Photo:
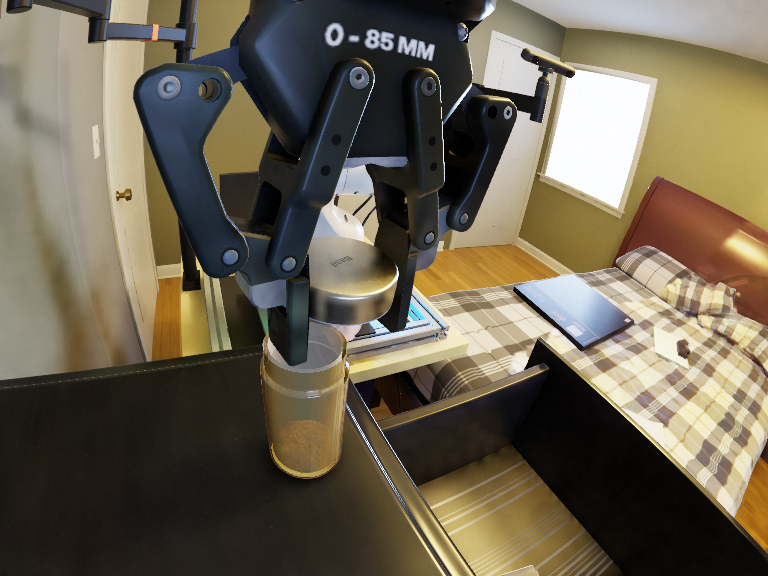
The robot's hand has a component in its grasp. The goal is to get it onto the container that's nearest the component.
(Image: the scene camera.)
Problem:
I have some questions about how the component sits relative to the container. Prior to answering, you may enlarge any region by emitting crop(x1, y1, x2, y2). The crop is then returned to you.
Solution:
crop(200, 240, 470, 510)
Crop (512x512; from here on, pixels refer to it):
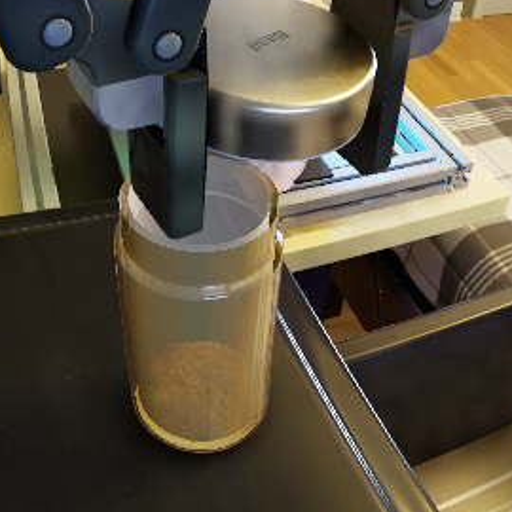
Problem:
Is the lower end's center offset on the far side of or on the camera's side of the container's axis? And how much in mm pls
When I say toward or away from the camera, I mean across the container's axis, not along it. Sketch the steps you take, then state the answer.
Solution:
Lower end at (261, 95), container at (198, 231)
Gap along the axis ≈ 44.9 mm
Pushed straight on, it lands at (249, 252)
Its miss has a component of 18.3 px towards the camera
Scale that way ≈ 2.71 px/mm
Offset = 18.3 / 2.71 = 6.8 mm
So: Camera's side, 6.8 mm
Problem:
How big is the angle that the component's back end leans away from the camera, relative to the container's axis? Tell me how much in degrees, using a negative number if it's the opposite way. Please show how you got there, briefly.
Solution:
If it were straight, the component would be seen about 59° from end-on
It's seen about 56° from end-on
Its back end leans 59 - 56 = 3° towards the camera, so its lower end points away from the camera
So: -3
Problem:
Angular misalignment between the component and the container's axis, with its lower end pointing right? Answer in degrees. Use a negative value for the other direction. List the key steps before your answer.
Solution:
Lower end at (261, 95)
10 mm back along its center line: (267, 54)
If it were straight, that would be at (264, 53)
The difference has a component of 2.1 px right
At about 4.94 px/mm, that's 2.1 / 4.94 = 0.4 mm
Its back end leans asin(0.4 / 10) = 2° that way, so its lower end points left
So: -2
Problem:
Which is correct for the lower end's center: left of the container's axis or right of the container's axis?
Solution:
Right
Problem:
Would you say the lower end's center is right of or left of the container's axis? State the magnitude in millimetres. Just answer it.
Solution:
Right, 12.8 mm
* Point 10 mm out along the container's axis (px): (199, 201)
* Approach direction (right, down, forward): [-0.13, 0.86, 0.49]
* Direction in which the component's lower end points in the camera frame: [-0.18, 0.82, 0.54]
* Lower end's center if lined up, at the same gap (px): (202, 75)
